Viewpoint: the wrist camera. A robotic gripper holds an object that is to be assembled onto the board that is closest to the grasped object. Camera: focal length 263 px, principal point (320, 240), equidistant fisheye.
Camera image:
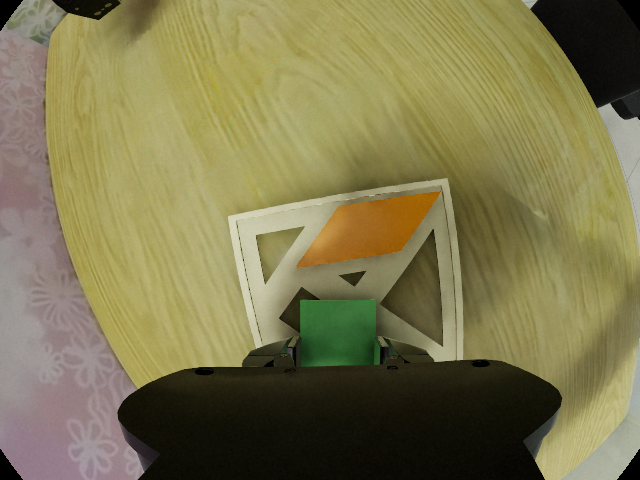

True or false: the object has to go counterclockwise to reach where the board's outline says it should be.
True.
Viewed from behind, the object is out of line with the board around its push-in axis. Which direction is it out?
Clockwise
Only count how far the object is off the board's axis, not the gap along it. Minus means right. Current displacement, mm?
11.9 mm
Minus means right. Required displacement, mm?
-11.9 mm
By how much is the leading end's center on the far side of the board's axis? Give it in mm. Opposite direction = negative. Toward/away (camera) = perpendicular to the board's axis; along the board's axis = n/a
+14.6
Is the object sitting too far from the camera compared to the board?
Yes
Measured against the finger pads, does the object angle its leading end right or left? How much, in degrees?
Can't tell exactly from this view: somewhere between 25° left and 34° right. A closer look or another angle would help.
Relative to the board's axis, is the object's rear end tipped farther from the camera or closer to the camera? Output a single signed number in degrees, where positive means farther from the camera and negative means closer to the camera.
-11
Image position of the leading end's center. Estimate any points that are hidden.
(338, 336)
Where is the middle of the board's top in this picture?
(356, 307)
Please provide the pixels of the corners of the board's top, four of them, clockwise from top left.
(236, 220), (440, 185), (455, 372), (279, 400)
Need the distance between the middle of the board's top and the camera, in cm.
15.5 cm
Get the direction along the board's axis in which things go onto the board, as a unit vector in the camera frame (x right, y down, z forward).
[0.07, -0.06, 1.00]
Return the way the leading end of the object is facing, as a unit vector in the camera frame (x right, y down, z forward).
[0.06, 0.14, 0.99]
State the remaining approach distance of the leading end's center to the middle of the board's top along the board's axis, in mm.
6.7 mm
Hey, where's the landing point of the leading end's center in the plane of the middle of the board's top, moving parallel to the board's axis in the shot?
(338, 332)
